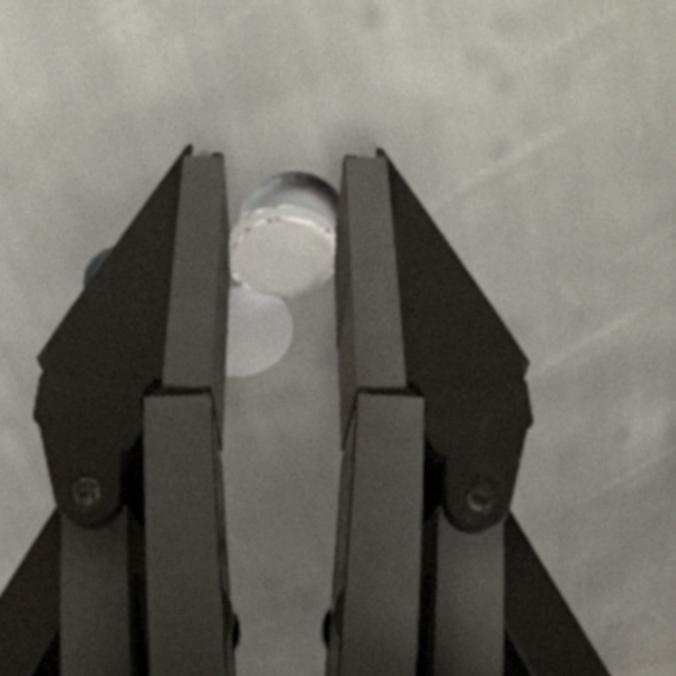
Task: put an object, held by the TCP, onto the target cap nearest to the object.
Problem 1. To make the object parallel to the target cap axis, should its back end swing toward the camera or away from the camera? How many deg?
Toward, 12°
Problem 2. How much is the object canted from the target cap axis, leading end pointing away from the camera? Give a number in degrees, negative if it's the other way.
-12
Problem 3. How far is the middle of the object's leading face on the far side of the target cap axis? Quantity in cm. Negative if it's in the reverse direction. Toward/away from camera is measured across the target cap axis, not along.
+0.17
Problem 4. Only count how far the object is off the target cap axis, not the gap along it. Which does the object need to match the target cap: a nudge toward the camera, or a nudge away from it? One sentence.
It needs a nudge toward the camera.
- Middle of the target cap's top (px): (294, 227)
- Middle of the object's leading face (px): (282, 249)
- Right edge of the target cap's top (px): (349, 221)
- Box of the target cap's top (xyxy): [239, 177, 349, 274]
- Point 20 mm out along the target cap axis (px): (301, 287)
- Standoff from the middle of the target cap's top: 0.42 cm
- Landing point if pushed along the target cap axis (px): (281, 237)
